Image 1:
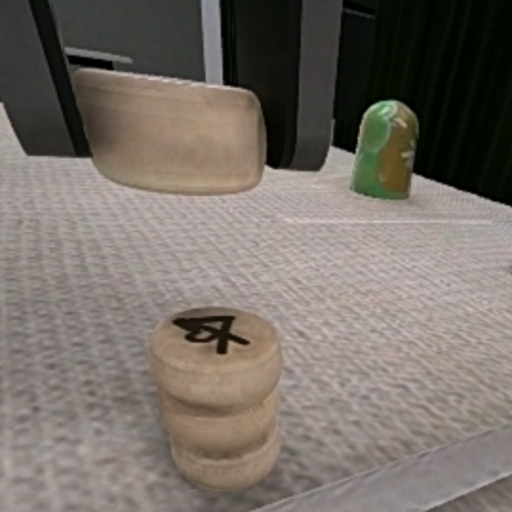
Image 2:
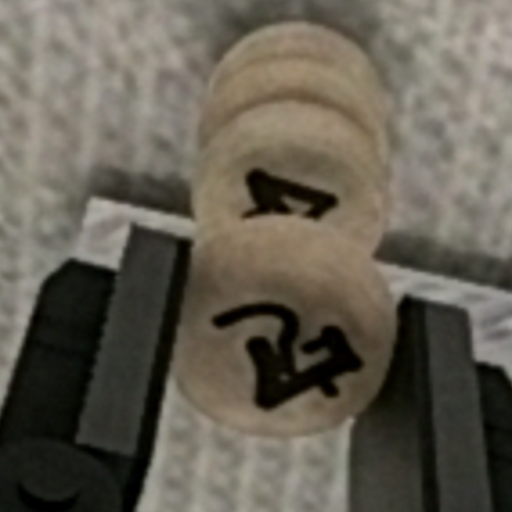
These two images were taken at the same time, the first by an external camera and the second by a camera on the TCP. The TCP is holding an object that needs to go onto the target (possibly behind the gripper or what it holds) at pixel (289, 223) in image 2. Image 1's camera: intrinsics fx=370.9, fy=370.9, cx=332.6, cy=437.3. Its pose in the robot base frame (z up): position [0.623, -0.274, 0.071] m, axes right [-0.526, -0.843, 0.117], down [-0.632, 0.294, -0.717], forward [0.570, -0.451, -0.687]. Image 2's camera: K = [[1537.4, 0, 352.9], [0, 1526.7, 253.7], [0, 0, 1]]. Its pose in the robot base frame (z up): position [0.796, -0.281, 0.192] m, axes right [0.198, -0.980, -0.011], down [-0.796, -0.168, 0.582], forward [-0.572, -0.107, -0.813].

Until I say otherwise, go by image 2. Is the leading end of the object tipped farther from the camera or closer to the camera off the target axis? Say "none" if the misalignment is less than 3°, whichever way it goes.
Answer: none

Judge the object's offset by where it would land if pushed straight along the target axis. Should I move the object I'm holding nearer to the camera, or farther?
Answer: I should move it farther.

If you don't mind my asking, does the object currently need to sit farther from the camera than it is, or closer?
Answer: farther

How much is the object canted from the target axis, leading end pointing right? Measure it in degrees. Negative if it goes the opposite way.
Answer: 0
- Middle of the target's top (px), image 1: [216, 331]
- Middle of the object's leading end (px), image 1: [184, 180]
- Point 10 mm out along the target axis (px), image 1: [210, 278]
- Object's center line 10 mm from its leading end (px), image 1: [171, 92]
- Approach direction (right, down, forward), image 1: [-0.12, 0.72, 0.69]
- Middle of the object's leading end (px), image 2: [282, 298]
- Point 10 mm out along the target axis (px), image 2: [285, 270]
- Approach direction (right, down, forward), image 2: [0.01, -0.58, 0.81]
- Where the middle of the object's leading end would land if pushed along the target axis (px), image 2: [291, 185]
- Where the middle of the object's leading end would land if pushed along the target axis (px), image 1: [202, 318]

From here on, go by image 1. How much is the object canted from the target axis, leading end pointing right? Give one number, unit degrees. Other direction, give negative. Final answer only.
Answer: +1

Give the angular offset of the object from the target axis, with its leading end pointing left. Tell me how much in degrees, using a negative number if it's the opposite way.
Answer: -1

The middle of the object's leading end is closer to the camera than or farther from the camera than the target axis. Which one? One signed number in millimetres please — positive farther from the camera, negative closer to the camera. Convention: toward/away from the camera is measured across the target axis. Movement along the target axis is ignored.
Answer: +5.2

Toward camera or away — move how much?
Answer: 5.2 mm toward the camera.
